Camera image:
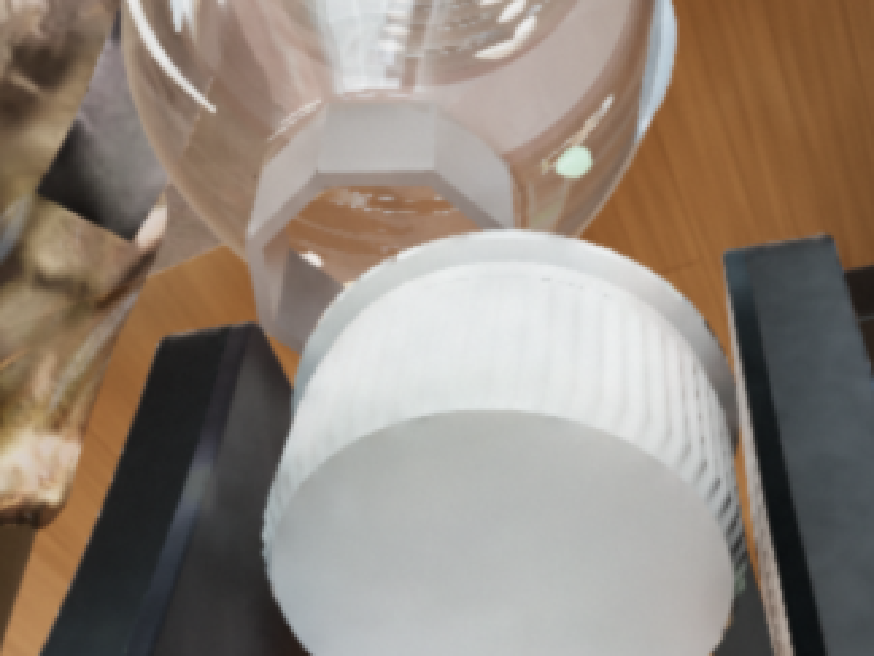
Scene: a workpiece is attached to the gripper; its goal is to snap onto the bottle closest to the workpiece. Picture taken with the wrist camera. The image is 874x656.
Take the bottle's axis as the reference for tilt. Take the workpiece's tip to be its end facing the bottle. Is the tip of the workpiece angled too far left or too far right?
Too far right
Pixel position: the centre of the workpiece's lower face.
(514, 421)
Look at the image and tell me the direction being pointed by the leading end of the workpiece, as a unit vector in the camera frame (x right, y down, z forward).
[0.06, -0.55, 0.84]
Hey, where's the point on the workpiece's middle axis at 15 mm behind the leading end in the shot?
(501, 583)
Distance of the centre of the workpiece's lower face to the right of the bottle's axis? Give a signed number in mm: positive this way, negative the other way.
10.1
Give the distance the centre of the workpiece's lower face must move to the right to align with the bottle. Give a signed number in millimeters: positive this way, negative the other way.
-10.1
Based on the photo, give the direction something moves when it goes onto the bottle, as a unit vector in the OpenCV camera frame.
[-0.04, -0.62, 0.78]
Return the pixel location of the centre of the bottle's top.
(384, 283)
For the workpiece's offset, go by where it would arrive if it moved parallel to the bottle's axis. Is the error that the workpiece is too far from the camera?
No
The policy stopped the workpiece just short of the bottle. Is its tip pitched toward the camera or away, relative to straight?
Its tip is pitched away from the camera.
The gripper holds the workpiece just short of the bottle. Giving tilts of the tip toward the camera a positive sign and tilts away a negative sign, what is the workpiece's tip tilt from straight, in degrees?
-5°
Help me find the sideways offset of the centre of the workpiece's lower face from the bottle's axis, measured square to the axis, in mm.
11.2 mm
